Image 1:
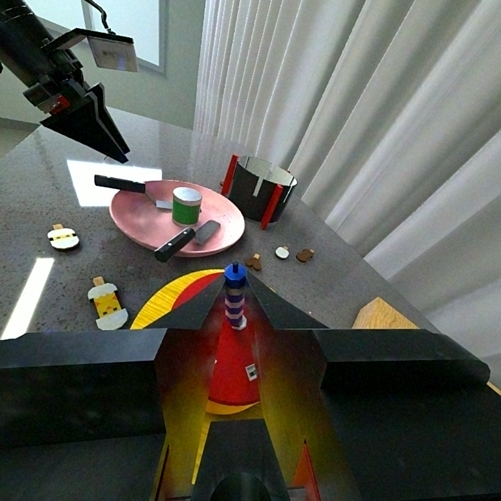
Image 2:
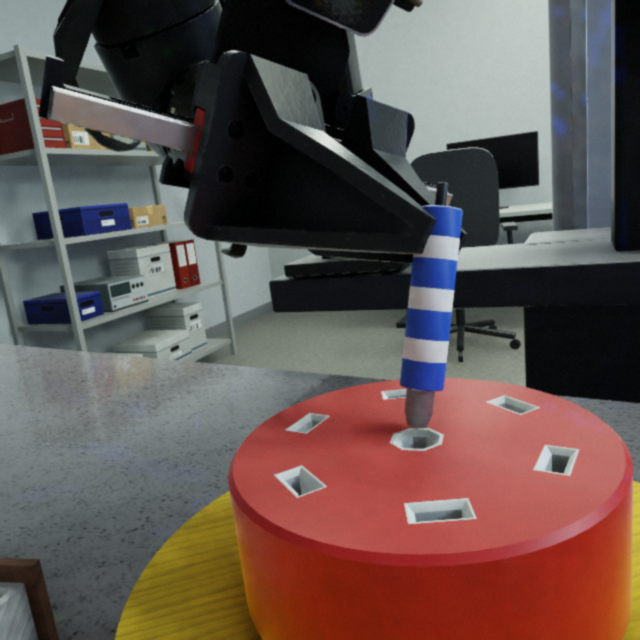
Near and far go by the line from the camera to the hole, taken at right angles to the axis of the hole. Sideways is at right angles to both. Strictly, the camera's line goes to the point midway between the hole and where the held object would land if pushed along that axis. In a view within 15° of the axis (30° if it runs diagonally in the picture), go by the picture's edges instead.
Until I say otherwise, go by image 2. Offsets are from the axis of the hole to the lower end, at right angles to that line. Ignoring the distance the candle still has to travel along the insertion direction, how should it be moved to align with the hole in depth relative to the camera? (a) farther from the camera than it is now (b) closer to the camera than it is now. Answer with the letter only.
b

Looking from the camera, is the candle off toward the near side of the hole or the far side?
Far side

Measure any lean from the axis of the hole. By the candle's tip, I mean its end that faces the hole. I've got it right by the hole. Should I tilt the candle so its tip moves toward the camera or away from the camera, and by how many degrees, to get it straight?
Tip away from the camera, 10°

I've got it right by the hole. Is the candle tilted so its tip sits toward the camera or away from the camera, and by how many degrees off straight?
Tip toward the camera, 10°

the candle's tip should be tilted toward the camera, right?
no

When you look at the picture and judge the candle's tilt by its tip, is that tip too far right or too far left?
The tip is too far left.
